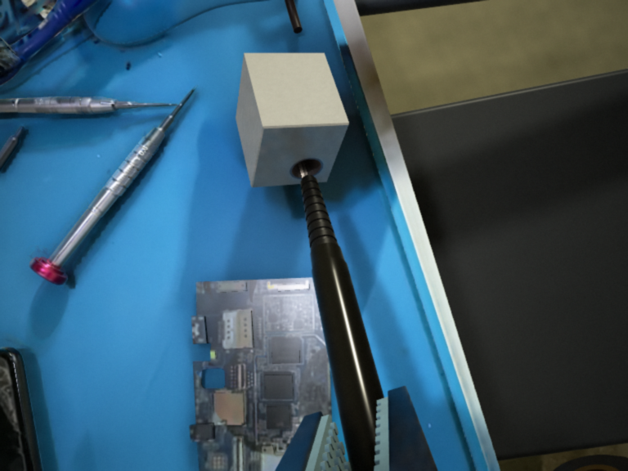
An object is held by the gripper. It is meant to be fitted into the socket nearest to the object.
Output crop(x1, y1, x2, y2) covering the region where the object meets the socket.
crop(250, 140, 370, 260)
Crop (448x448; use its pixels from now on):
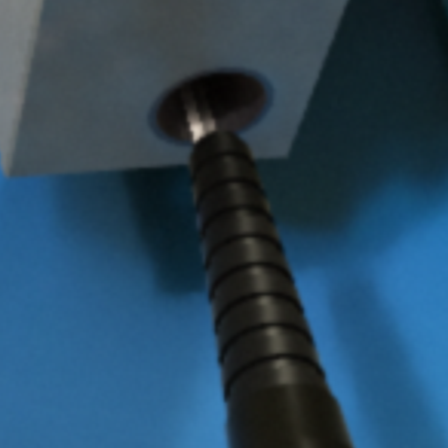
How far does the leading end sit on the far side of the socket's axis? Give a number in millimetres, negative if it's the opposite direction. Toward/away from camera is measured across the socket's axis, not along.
2.6
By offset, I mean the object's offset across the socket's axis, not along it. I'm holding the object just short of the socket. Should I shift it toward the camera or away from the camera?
I should shift it toward the camera.
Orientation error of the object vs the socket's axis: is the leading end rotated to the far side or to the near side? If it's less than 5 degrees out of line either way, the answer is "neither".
Far side
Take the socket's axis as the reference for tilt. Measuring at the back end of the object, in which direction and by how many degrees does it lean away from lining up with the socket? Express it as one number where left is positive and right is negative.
+2.0°
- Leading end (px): (217, 147)
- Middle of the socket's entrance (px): (211, 107)
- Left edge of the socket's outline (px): (156, 123)
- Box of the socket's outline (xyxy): [156, 72, 266, 142]
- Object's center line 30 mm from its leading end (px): (271, 371)
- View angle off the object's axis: 44.1 degrees
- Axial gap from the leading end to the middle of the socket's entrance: 3.1 mm
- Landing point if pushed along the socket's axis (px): (210, 123)
